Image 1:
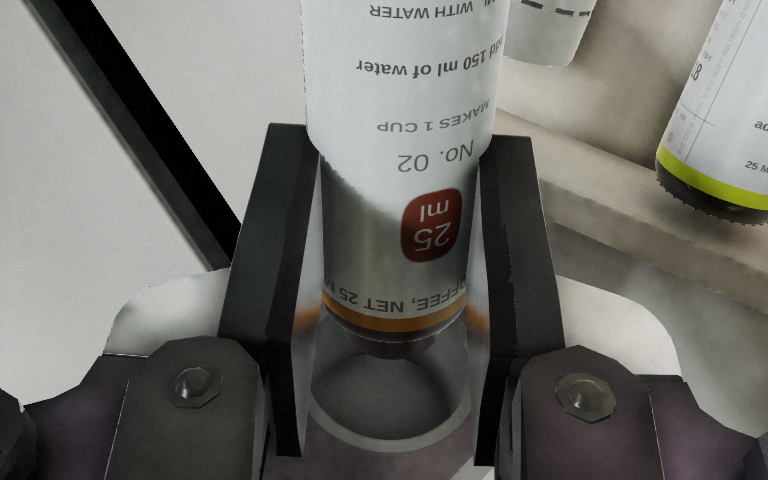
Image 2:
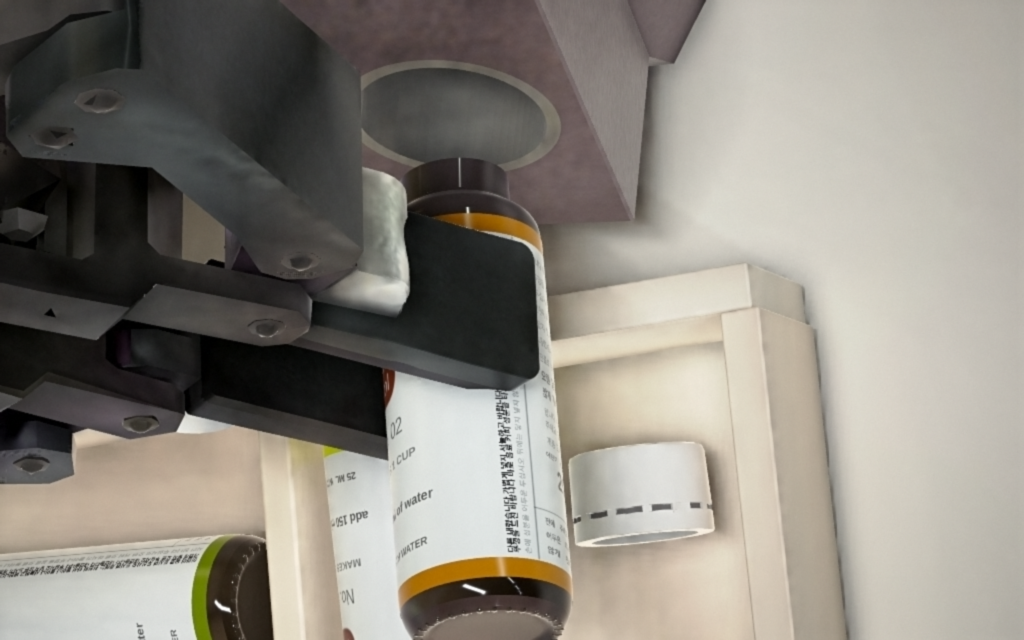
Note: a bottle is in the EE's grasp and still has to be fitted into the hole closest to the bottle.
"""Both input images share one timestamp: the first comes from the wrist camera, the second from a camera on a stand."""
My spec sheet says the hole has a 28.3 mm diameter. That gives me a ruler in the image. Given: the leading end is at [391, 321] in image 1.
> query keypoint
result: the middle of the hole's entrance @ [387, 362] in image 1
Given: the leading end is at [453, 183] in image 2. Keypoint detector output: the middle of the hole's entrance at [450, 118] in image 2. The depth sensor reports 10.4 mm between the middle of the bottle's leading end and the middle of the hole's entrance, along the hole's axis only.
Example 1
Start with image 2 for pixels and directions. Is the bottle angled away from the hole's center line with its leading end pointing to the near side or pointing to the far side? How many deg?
1.6° to the near side
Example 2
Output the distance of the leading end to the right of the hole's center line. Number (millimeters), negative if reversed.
+2
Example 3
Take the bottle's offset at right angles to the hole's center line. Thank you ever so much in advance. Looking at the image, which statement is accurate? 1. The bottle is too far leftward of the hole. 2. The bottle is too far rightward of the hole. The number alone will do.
2
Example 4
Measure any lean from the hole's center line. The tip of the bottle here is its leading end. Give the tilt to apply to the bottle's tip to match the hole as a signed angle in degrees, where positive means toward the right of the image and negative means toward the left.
+10.0°
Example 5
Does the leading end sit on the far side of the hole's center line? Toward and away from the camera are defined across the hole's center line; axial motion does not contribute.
yes
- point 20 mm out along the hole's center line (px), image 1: [398, 296]
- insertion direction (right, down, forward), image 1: [-0.08, 0.62, 0.78]
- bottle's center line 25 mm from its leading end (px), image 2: [465, 338]
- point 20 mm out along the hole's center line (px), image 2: [436, 237]
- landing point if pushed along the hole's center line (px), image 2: [460, 122]
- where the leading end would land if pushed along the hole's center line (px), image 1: [386, 354]
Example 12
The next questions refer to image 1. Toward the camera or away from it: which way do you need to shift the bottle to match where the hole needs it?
Toward
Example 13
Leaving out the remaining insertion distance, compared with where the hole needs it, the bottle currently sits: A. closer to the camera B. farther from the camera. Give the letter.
B
